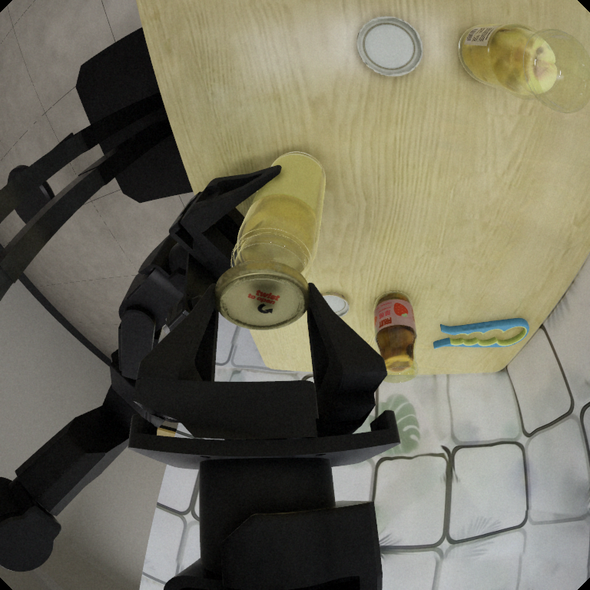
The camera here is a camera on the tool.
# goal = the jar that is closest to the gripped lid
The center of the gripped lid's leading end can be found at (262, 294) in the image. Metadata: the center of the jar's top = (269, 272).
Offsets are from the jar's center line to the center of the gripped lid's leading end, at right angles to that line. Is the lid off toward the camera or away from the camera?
away from the camera
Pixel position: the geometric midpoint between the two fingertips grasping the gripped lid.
(262, 290)
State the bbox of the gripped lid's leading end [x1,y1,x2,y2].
[215, 259, 309, 321]
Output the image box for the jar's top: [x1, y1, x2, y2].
[230, 240, 309, 298]
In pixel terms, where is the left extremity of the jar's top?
(230, 261)
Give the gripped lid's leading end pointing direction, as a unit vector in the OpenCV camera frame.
[-0.07, -0.76, 0.64]
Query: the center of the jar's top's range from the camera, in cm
17.6 cm
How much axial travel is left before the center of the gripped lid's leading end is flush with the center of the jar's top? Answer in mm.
16 mm
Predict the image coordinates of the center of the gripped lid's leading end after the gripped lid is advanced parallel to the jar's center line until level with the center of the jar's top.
(267, 274)
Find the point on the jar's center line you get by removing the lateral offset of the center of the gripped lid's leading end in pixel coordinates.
(263, 291)
